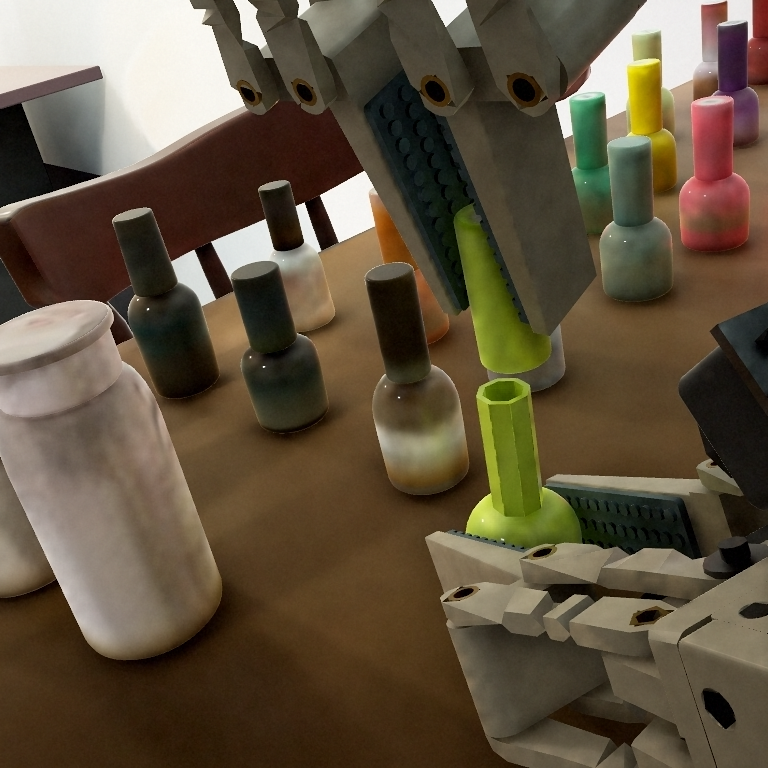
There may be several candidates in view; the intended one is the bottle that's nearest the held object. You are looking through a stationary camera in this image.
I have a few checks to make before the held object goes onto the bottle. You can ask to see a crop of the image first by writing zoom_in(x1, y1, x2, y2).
zoom_in(430, 250, 640, 460)
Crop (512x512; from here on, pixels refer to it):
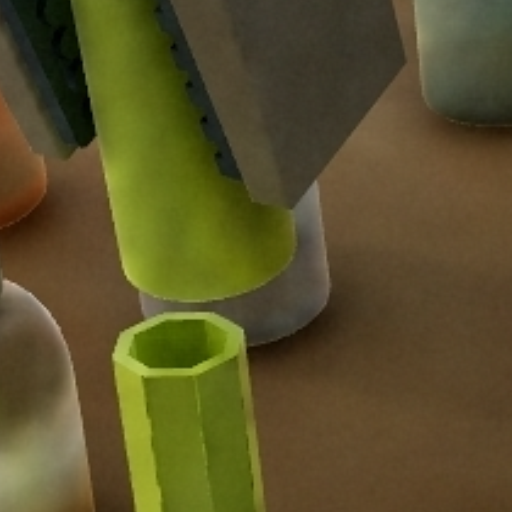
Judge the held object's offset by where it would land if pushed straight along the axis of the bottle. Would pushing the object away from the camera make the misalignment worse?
Yes
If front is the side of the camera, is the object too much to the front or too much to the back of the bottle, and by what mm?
Too much to the back, 4.0 mm.
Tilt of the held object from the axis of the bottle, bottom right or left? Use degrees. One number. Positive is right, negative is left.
+1
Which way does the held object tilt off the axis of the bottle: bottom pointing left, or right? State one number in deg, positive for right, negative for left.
+1
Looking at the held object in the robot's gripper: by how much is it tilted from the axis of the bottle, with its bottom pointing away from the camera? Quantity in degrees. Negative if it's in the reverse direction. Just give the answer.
+2
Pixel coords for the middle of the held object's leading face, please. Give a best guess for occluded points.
[210, 260]
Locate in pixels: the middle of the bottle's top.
[177, 343]
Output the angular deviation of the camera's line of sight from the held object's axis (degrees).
61
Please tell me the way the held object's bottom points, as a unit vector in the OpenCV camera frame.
[0.21, 0.84, 0.49]
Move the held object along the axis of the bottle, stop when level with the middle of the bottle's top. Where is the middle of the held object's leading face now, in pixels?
[218, 317]
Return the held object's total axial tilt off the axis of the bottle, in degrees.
2
